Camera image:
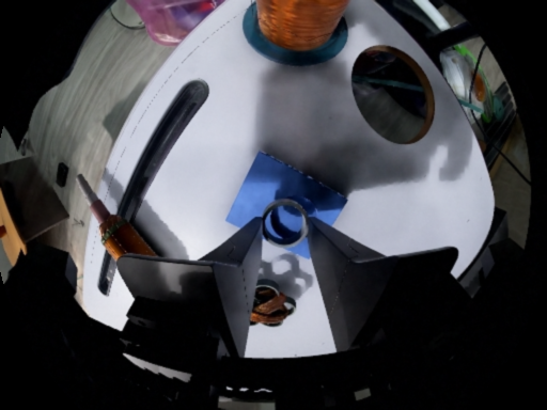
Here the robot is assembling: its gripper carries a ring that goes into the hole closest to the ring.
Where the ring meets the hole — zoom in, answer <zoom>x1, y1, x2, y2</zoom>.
<zoom>220, 170, 330, 280</zoom>
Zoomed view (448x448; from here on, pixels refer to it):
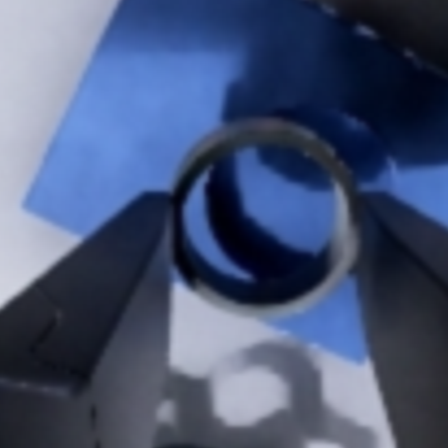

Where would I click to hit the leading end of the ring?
x=260, y=207

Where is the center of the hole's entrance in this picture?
x=303, y=201

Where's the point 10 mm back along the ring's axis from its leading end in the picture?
x=265, y=227

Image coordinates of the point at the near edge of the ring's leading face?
x=242, y=118

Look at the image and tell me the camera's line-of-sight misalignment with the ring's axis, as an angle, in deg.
17°

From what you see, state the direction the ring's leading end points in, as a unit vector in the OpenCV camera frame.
[-0.02, -0.20, 0.98]

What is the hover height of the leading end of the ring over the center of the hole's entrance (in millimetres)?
8 mm

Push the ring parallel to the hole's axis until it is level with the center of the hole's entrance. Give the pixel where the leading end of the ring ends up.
x=258, y=188

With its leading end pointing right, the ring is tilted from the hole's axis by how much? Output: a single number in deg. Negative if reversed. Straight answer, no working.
-3

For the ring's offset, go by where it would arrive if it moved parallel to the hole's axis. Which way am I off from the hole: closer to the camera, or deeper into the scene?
Closer to the camera.

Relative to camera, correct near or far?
Far
